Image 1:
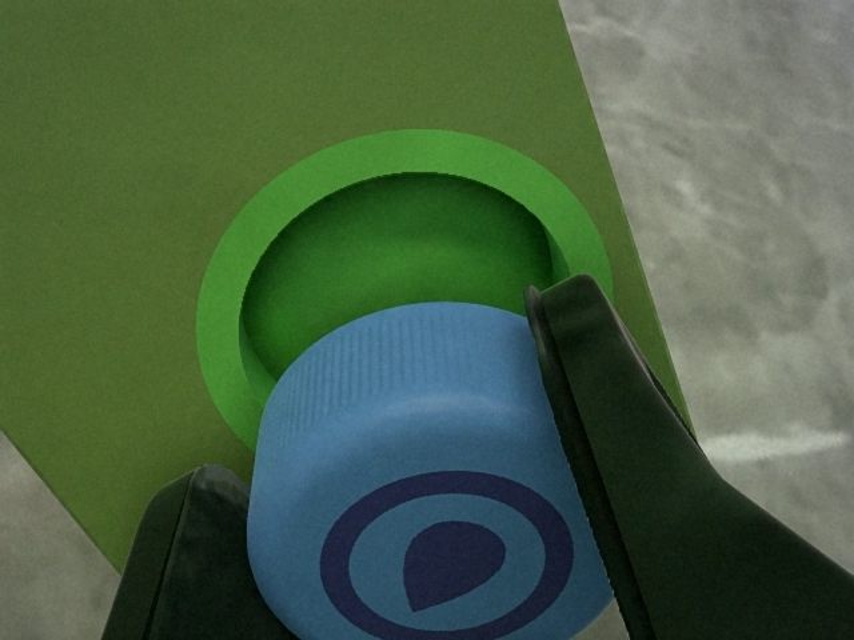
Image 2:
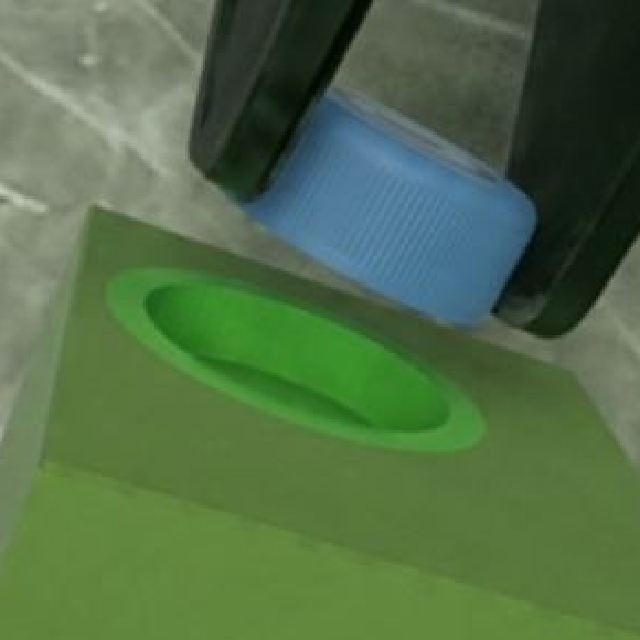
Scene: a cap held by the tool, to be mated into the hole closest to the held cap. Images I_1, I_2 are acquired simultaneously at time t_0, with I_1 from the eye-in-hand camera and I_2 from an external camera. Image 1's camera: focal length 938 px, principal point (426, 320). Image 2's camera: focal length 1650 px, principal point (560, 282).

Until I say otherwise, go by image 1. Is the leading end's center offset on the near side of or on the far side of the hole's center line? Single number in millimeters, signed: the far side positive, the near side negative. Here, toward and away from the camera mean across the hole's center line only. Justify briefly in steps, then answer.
Image 1: leading end at (436, 451), hole at (411, 333)
Image 2: leading end at (350, 247), hole at (300, 354)
Let g be the gap along the axis, d the offset away from image 1's camera, and s the offset to the right in image 1
s ≈ -0.8 mm
In image 1 it looks 11.3 mm out along the axis: 0.51 g + 0.86 d + 0.01 s = 11.3
In image 2 it looks 12.8 mm out along the axis: 0.96 g + 0.29 d - 0.01 s = 12.8
Solving: g = 11.4 mm, d = 6.4 mm
Answer: +6.4

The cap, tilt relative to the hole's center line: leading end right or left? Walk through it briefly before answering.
Leading end at (436, 451)
10 mm back along its center line: (444, 529)
If it were straight, that would be at (456, 522)
The difference has a component of 13.8 px left
At about 11.86 px/mm, that's 13.8 / 11.86 = 1.2 mm
Its back end leans asin(1.2 / 10) = 7° that way, so its leading end points right
Answer: right

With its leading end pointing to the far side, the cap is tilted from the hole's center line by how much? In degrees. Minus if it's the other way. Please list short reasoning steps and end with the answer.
If it were straight, the cap would be seen about 38° from end-on
It's seen about 41° from end-on
Its back end leans 41 - 38 = 3° to the far side, so its leading end points to the near side
Answer: -3
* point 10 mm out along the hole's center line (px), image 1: (426, 386)
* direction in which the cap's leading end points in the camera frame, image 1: [-0.05, -0.54, 0.84]
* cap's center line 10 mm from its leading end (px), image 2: (395, 166)
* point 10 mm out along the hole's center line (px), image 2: (335, 269)
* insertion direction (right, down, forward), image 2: [-0.40, 0.90, 0.19]
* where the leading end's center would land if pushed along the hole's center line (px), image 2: (311, 341)
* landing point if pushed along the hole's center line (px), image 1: (418, 386)

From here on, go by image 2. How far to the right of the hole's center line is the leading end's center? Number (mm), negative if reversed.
+0.5
